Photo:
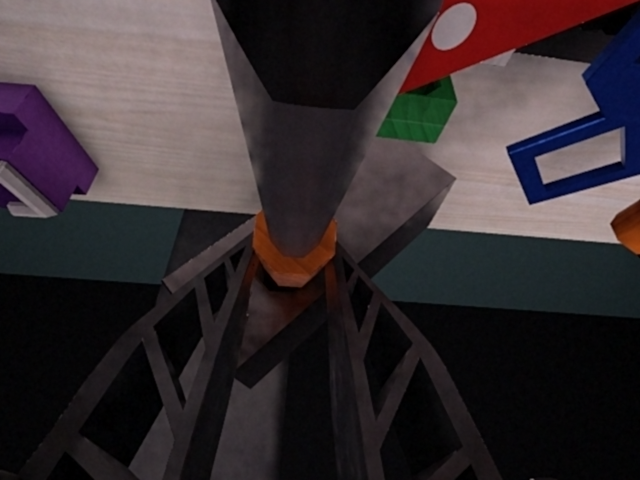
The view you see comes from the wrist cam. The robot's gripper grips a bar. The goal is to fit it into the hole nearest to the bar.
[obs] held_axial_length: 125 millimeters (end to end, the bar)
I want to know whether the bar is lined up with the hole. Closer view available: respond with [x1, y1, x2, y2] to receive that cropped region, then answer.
[140, 60, 390, 310]
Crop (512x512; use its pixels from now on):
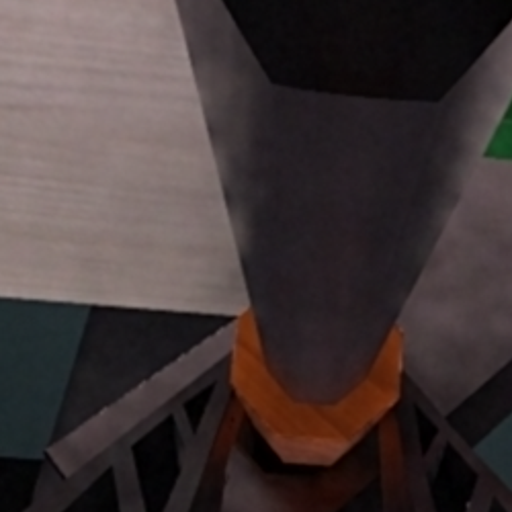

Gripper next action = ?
Swing the bar's tail end 19 deg away from the camera, pivoting on its leading end. Move the bar 3.0 mm left. Then guide it straight in.
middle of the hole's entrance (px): (294, 422)
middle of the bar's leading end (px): (311, 409)
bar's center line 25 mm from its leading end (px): (315, 380)
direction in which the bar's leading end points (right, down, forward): [-0.10, 0.20, 0.97]
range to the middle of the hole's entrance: 11.0 cm
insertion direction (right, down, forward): [-0.03, 0.50, 0.86]
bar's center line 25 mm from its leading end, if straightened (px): (303, 320)
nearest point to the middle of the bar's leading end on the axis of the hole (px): (292, 411)
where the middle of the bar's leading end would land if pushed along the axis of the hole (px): (313, 421)
